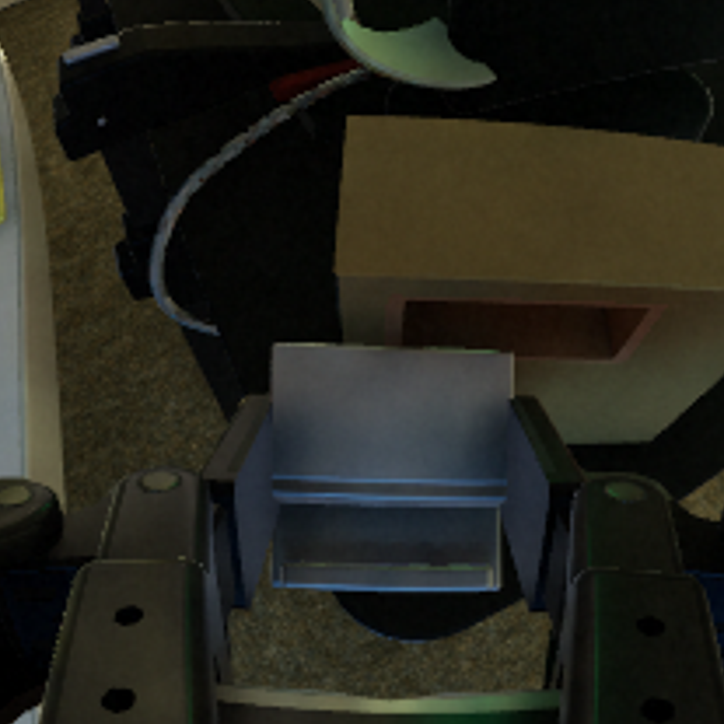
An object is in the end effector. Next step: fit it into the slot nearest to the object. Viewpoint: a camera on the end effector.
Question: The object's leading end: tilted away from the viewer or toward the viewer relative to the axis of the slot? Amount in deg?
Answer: 7 degrees toward
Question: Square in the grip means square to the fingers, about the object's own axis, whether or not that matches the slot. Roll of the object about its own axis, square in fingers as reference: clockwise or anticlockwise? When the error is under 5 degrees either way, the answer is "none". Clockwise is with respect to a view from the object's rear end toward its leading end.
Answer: none
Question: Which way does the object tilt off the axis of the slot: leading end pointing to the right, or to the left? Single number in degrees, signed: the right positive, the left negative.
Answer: 1
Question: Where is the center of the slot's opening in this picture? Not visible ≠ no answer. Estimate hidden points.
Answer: (521, 332)
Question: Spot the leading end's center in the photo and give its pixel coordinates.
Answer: (391, 362)
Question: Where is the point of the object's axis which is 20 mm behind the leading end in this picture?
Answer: (389, 467)
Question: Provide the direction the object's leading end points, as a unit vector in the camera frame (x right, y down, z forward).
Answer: [0.01, -0.93, 0.38]
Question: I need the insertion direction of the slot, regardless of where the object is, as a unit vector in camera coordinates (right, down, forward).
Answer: [0.00, -0.88, 0.48]
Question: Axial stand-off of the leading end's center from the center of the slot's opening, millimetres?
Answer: 2.9 mm
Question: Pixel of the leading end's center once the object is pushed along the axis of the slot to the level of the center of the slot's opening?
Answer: (392, 348)
